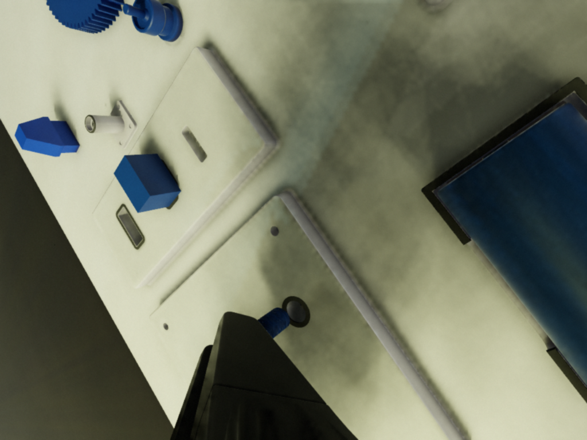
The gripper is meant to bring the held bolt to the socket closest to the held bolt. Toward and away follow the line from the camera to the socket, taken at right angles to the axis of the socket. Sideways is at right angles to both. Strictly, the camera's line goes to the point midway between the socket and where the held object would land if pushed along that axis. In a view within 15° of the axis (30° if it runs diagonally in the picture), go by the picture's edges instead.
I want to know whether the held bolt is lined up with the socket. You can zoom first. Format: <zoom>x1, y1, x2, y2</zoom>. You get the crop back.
<zoom>220, 250, 320, 350</zoom>
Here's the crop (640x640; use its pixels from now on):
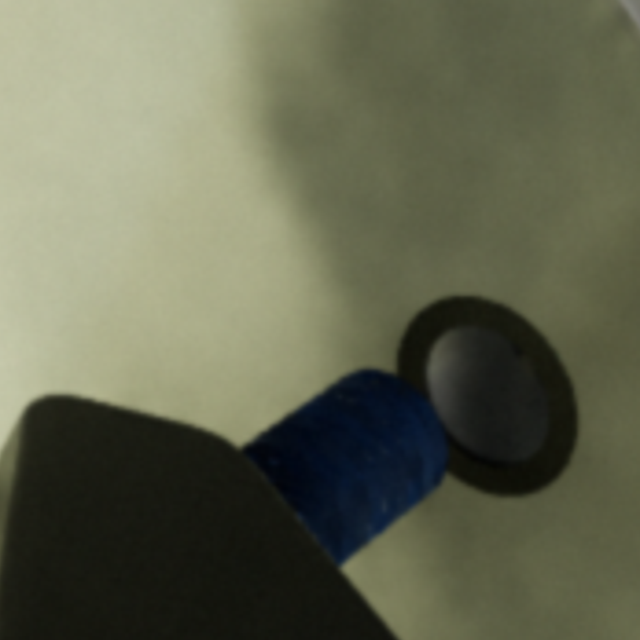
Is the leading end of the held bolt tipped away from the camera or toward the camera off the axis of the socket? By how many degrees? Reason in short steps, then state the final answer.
If it were straight, the held bolt would be seen about 43° from end-on
It's seen about 42° from end-on
Its tail end leans 43 - 42 = 1° toward the camera, so its leading end points away from the camera
Answer: 1° away
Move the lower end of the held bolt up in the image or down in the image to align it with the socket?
down
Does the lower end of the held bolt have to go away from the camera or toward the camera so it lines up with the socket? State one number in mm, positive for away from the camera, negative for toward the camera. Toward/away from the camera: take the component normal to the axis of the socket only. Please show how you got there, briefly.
Leading end at (387, 433), socket at (484, 397)
Gap along the axis ≈ 8.3 mm
Pushed straight in, it lands at (464, 376)
Its miss has a component of 4.2 px away from the camera
Scale that way ≈ 12.92 px/mm
Offset = 4.2 / 12.92 = 0.3 mm
Answer: -0.3
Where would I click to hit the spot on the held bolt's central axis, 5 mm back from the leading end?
(338, 470)
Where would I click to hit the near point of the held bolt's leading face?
(432, 399)
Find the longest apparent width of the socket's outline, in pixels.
151
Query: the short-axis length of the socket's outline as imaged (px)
113
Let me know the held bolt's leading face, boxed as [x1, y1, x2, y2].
[328, 365, 448, 501]
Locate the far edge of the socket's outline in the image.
(439, 431)
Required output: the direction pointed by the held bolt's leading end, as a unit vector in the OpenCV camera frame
[0.52, -0.18, 0.84]
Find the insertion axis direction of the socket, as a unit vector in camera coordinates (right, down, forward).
[0.52, -0.19, 0.83]
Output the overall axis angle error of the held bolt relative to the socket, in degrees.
1
